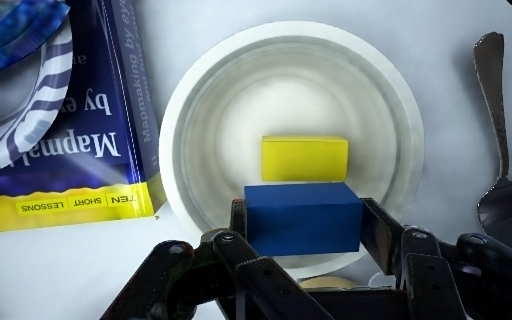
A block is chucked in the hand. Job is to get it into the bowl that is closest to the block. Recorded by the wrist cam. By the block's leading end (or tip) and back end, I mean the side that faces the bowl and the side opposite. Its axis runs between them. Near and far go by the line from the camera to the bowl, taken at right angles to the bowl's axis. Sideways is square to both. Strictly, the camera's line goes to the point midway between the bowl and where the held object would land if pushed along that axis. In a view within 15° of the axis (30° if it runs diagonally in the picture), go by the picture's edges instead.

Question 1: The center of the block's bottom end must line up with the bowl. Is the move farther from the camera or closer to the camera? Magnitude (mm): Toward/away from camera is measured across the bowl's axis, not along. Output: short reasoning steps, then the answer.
Leading end at (294, 206), bowl at (292, 160)
Gap along the axis ≈ 6.8 mm
Pushed straight in, it lands at (292, 202)
Its miss has a component of 38.5 px farther from the camera
Scale that way ≈ 1.61 px/mm
Offset = 38.5 / 1.61 = 23.9 mm
So: closer, 23.9 mm
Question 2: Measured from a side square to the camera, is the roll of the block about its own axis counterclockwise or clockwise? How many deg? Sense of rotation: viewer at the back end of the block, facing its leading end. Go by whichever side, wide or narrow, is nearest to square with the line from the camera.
clockwise, 23°
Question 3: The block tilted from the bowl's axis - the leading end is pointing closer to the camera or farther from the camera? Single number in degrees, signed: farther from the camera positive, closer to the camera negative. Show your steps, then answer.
Leading end at (294, 206)
20 mm back along its center line: (301, 222)
If it were straight, that would be at (299, 219)
The difference has a component of 3.5 px farther from the camera
At about 1.78 px/mm, that's 3.5 / 1.78 = 2.0 mm
Its back end leans asin(2.0 / 20) = 6° that way, so its leading end points closer to the camera
So: -6
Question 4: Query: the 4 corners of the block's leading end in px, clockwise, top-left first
(243, 185), (344, 181), (341, 225), (245, 230)
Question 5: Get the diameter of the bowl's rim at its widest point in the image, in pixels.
238 px
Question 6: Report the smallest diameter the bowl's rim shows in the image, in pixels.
228 px
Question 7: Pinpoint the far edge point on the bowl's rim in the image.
(336, 258)
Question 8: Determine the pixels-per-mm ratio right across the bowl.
1.7
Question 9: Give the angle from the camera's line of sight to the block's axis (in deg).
27°
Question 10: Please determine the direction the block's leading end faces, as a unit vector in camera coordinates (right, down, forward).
[-0.07, -0.29, 0.95]
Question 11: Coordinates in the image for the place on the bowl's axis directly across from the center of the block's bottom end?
(294, 162)
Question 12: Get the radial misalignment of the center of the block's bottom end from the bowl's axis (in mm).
26.0 mm
